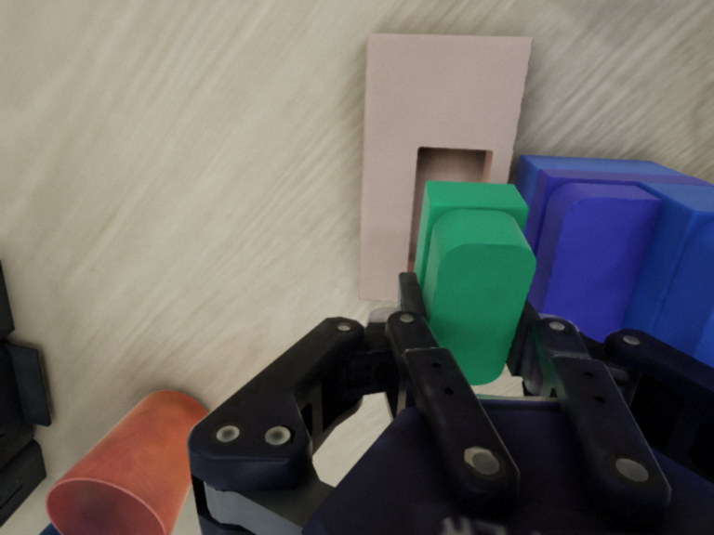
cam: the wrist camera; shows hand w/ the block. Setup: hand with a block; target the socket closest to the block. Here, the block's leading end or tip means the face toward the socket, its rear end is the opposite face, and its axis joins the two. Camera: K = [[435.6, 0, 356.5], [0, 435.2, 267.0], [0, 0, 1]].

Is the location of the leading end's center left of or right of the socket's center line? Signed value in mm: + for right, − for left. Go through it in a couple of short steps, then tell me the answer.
Leading end at (456, 256), socket at (446, 217)
Gap along the axis ≈ 40.1 mm
Pushed straight in, it lands at (449, 223)
Its miss has a component of 1.5 px right
Scale that way ≈ 2.16 px/mm
Offset = 1.5 / 2.16 = 0.7 mm
So: 0.7

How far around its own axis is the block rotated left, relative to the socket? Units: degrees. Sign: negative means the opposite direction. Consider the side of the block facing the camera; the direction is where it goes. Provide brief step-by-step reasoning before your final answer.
Across its leading end, its midline runs from (415, 254) to (496, 258)
Matched to the socket, that would run from (415, 255) to (496, 258)
So it's rolled about 1° right
So: -1

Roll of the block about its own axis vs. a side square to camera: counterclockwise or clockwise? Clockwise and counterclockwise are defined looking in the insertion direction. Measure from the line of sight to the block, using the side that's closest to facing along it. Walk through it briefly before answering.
Across its leading end, its midline runs from (415, 254) to (496, 258)
Square to the camera, that would run from (416, 266) to (497, 246)
So it's rolled about 21° clockwise
So: Clockwise

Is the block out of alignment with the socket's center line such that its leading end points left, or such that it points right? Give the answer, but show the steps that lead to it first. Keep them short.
Leading end at (456, 256)
30 mm back along its center line: (468, 305)
If it were straight, that would be at (463, 292)
The difference has a component of 3.0 px right
At about 3.08 px/mm, that's 3.0 / 3.08 = 1.0 mm
Its rear end leans asin(1.0 / 30) = 2° that way, so its leading end points left
So: Left

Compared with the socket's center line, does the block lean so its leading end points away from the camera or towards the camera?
Towards

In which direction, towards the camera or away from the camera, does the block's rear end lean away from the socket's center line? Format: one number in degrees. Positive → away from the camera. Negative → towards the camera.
11

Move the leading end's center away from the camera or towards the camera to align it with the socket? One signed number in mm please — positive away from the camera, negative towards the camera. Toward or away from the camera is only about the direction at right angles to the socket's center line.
-3.2

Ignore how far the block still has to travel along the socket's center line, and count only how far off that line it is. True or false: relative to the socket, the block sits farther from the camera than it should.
True
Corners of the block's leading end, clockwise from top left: (425, 179), (515, 184), (481, 319), (408, 315)
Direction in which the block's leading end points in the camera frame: [0.05, -0.57, 0.82]
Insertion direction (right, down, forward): [0.13, -0.41, 0.90]
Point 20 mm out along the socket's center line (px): (449, 232)
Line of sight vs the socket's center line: 18°
